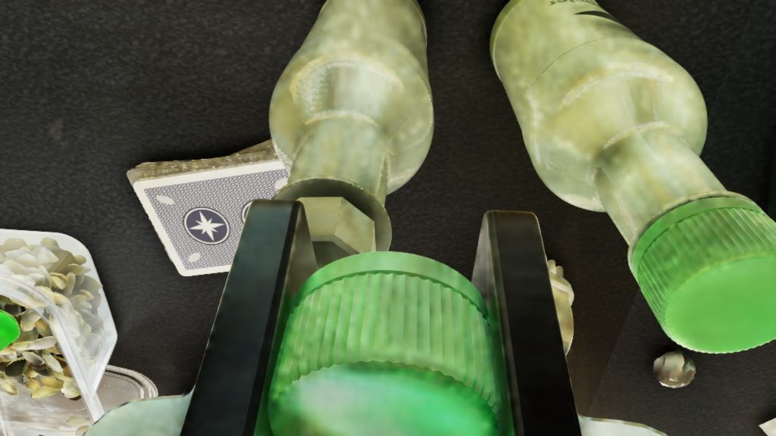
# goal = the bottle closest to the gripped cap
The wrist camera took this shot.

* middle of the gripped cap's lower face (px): (389, 325)
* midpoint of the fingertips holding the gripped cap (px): (392, 244)
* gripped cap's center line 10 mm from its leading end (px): (385, 391)
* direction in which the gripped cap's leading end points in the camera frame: [0.05, -0.60, 0.80]
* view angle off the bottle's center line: 42 degrees
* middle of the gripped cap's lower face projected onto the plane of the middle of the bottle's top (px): (394, 226)

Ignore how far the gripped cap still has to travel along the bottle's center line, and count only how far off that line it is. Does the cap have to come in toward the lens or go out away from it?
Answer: out

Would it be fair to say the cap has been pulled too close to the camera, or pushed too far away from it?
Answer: pulled

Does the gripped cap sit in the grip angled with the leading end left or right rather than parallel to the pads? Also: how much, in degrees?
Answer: 0 degrees

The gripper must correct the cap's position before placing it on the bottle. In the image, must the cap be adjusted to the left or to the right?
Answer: To the left

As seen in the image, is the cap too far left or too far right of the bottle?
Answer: Too far right

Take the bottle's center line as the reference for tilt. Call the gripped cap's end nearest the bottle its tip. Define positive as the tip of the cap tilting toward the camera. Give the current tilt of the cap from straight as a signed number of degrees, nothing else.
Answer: 2

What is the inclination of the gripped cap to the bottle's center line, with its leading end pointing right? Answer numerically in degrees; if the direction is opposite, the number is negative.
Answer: 0

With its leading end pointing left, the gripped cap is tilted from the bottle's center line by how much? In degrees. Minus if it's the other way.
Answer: 0
